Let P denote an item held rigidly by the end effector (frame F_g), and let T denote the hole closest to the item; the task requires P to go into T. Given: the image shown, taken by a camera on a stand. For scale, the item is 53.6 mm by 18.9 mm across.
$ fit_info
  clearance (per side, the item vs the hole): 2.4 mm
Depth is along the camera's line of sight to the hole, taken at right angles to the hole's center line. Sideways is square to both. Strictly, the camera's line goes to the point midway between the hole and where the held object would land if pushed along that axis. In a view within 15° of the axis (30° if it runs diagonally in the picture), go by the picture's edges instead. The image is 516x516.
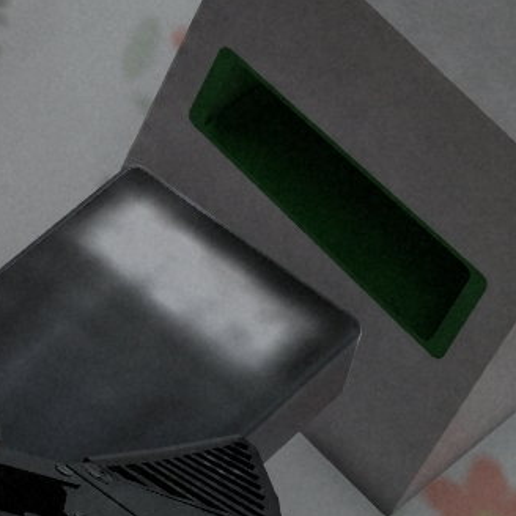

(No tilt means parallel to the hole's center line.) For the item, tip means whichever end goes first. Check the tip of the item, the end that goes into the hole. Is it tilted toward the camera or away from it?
Toward the camera
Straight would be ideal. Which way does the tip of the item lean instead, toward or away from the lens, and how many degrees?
Toward the lens, 1.9°
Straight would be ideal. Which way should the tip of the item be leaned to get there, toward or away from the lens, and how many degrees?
Away from the lens, 1.9°
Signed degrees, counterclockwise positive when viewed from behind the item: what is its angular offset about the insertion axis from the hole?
+8.1
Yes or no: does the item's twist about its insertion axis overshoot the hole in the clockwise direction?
No
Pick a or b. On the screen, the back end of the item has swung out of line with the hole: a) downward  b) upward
a
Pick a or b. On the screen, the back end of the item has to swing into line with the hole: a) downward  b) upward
b
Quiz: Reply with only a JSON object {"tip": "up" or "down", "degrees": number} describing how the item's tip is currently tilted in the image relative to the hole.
{"tip": "up", "degrees": 3.5}
